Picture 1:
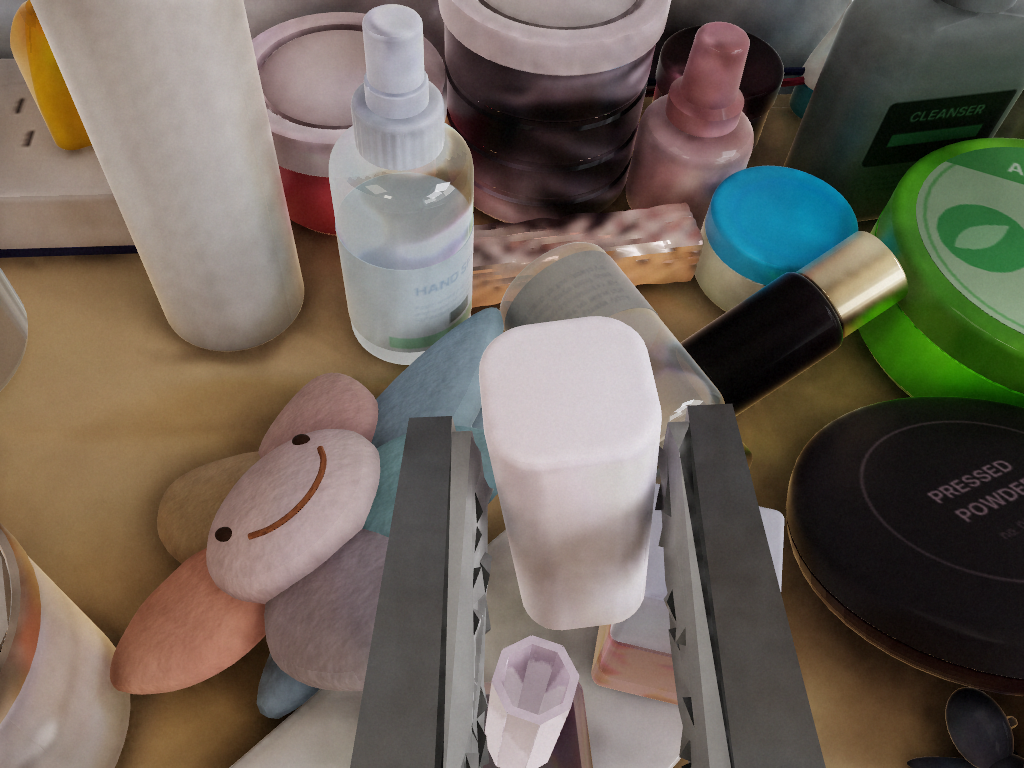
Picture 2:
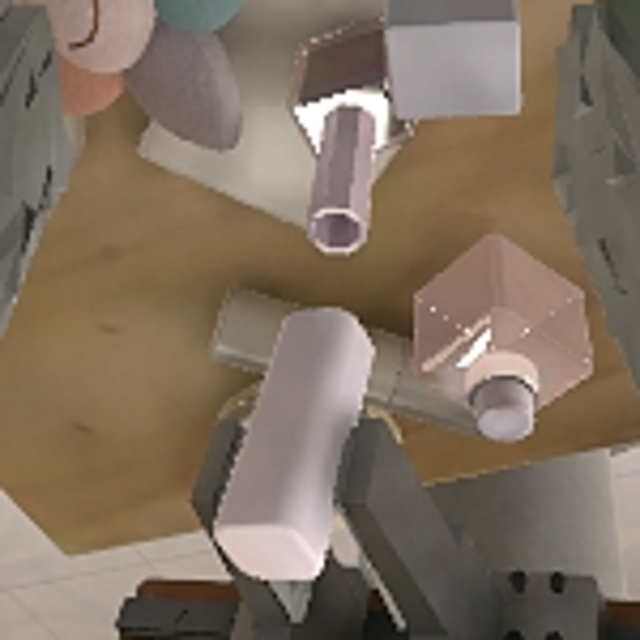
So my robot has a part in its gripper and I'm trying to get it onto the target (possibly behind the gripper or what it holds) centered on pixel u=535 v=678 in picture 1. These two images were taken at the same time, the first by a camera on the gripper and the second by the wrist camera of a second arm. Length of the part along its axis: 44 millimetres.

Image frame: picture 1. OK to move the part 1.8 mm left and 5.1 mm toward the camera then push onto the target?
No. Tilt the part's tail end 8° right and 3° away from the camera, pivoting on its leading end. Then make that move, and guide it straight on.
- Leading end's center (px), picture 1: [579, 568]
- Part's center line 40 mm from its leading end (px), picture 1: [568, 404]
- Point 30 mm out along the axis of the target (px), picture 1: [553, 613]
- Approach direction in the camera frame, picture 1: [-0.05, 0.57, 0.82]
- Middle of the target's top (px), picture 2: [336, 231]
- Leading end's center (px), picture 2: [328, 336]
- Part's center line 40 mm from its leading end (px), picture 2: [272, 533]
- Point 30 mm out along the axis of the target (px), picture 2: [323, 334]
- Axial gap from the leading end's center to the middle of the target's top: 35.0 mm
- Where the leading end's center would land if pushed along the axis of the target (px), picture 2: [344, 214]
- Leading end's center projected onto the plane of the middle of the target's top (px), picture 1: [554, 652]
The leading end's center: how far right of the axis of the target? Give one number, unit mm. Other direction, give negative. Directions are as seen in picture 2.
1.1
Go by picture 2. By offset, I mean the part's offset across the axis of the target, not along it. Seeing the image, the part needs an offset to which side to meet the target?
The left
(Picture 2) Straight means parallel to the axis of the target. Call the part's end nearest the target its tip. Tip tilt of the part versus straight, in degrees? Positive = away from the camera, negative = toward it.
-4°
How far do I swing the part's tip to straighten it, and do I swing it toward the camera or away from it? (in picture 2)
4°, away from the camera
